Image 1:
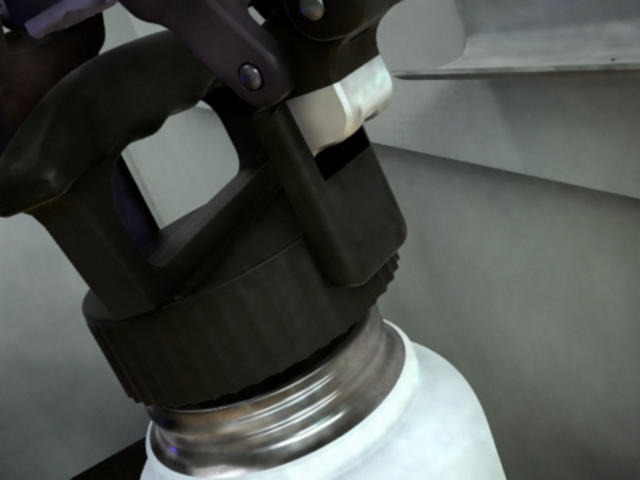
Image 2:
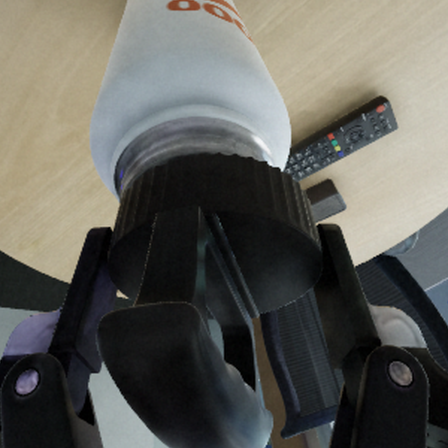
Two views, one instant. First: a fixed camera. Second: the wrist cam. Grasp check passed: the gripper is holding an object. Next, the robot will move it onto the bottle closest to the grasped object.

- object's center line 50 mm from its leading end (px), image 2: (217, 382)
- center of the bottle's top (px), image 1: (254, 334)
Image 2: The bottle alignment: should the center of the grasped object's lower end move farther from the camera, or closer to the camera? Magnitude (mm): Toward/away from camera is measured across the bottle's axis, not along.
0 mm
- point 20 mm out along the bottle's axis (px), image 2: (203, 258)
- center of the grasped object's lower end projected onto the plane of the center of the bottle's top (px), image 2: (213, 211)
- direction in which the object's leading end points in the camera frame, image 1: [0.42, 0.86, 0.31]
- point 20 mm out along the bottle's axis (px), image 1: (222, 261)
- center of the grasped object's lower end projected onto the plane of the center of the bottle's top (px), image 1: (270, 335)
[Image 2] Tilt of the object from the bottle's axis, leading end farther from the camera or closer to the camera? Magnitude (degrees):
closer, 1°
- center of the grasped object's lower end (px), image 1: (261, 313)
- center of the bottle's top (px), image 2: (199, 212)
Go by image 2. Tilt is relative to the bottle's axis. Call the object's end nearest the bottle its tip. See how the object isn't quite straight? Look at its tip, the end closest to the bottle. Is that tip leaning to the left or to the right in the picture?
Right
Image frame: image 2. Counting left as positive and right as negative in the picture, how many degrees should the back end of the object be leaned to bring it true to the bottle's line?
-6°
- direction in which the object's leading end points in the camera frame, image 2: [-0.02, -0.71, 0.70]
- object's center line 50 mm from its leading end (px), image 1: (157, 117)
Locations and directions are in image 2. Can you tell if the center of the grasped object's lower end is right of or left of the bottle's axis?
right
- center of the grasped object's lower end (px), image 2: (215, 224)
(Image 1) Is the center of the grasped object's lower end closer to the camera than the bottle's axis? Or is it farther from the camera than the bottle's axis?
closer
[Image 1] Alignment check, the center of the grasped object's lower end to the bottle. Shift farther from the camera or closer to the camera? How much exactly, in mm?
farther, 4 mm
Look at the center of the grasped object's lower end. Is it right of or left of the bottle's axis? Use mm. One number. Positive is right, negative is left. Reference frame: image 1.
3
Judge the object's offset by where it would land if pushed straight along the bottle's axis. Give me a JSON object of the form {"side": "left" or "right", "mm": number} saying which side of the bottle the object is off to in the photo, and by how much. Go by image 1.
{"side": "right", "mm": 3}
